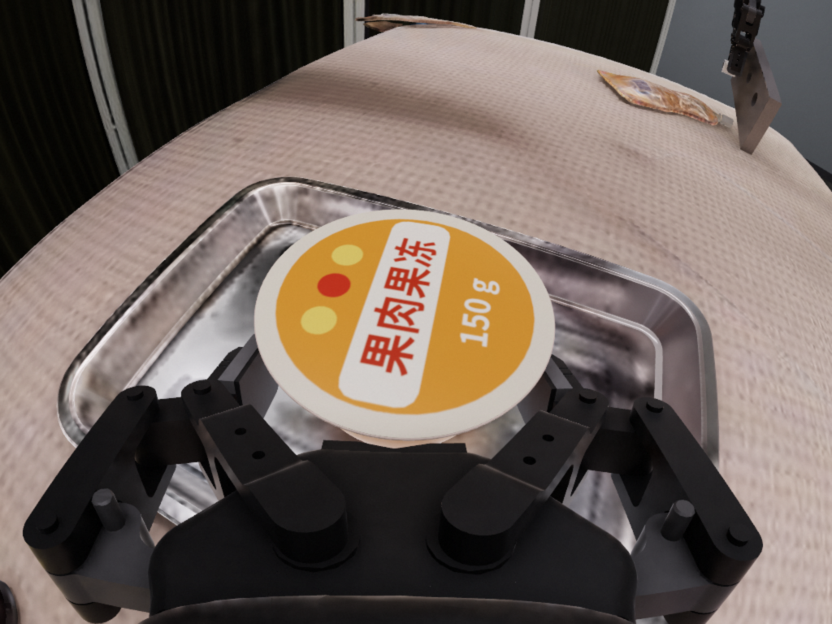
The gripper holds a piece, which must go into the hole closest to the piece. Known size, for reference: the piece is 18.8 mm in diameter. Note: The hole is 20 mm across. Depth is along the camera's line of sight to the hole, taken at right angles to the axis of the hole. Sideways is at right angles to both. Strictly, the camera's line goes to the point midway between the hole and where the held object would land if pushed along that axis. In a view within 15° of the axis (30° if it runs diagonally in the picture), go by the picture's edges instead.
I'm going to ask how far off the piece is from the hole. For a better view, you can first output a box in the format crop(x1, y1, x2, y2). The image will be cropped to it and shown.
crop(680, 10, 780, 110)
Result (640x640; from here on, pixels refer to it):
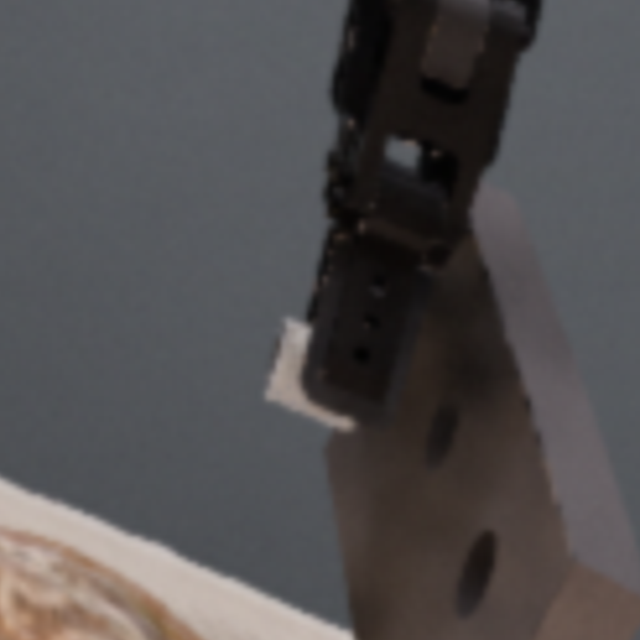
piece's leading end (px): (362, 394)
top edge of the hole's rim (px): (456, 390)
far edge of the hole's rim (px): (431, 426)
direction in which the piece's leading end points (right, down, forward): [0.83, 0.41, -0.38]
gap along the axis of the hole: 20 mm
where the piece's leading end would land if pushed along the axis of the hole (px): (442, 433)
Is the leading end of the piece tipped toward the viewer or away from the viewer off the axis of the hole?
toward
